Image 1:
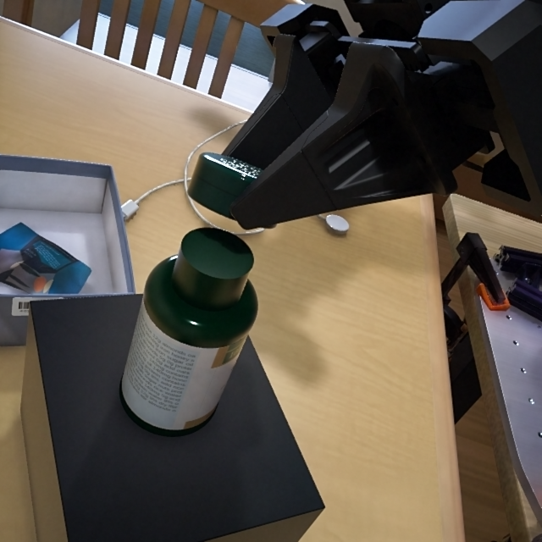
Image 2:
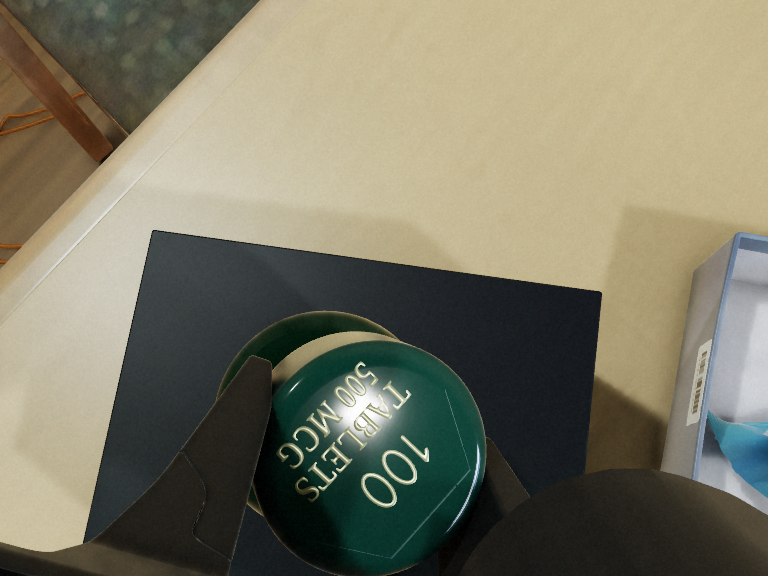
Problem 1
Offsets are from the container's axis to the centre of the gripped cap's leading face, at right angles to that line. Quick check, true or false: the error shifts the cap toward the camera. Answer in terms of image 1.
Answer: False

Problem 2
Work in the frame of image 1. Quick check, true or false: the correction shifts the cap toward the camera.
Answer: True

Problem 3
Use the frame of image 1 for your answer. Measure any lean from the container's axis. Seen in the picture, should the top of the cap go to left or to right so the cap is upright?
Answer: left

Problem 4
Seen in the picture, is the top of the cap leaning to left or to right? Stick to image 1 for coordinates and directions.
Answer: right

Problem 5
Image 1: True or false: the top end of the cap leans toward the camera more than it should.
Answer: False

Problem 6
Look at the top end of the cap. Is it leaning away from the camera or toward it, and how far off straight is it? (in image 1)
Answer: Away from the camera, 24.7 degrees
